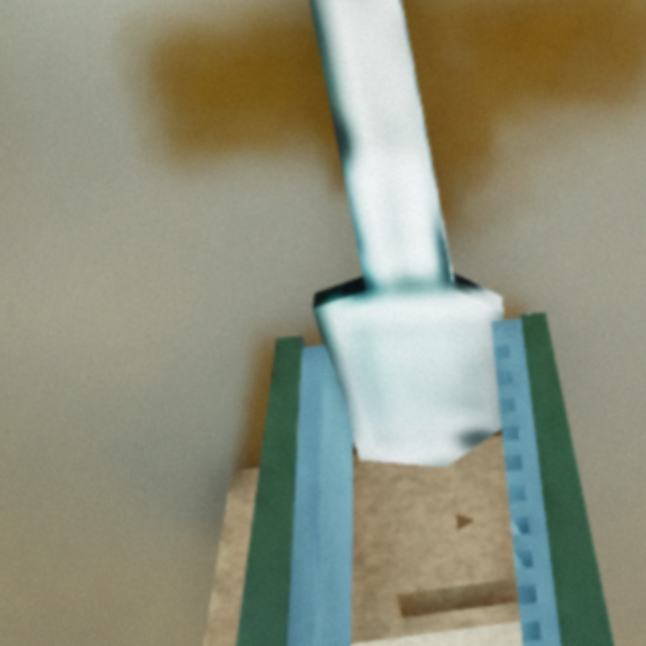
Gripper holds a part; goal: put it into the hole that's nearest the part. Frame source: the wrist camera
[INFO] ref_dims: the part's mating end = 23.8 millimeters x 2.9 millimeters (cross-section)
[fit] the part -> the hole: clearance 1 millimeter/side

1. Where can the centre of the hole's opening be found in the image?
x=469, y=596

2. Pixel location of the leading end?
x=435, y=460

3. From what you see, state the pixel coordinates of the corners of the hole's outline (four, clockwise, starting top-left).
x=396, y=594, x=539, y=575, x=543, y=598, x=397, y=618

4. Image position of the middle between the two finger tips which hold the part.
x=421, y=378

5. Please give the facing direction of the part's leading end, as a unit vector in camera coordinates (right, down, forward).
[0.08, 0.71, 0.70]

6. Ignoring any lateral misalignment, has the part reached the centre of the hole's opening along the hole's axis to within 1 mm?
no

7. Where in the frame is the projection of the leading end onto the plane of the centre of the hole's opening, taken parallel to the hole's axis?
x=458, y=585

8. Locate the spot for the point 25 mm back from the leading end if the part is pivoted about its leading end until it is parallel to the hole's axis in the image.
x=413, y=340

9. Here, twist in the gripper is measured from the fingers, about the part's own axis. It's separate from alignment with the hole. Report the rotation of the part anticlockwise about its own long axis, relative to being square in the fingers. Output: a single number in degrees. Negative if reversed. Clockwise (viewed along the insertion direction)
-1

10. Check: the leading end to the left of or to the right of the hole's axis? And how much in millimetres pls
1.5 mm left

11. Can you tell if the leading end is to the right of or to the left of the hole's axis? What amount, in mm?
1.5 mm left

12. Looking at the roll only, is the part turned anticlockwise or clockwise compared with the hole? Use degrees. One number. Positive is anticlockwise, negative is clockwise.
-3

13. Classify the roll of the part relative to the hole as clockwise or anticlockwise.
clockwise

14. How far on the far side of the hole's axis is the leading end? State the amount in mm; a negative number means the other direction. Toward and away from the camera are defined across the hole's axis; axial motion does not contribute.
2.8

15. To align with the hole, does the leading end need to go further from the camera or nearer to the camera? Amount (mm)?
2.8 mm nearer

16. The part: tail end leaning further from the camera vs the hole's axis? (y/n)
no

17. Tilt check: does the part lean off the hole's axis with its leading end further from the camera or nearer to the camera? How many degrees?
8° further
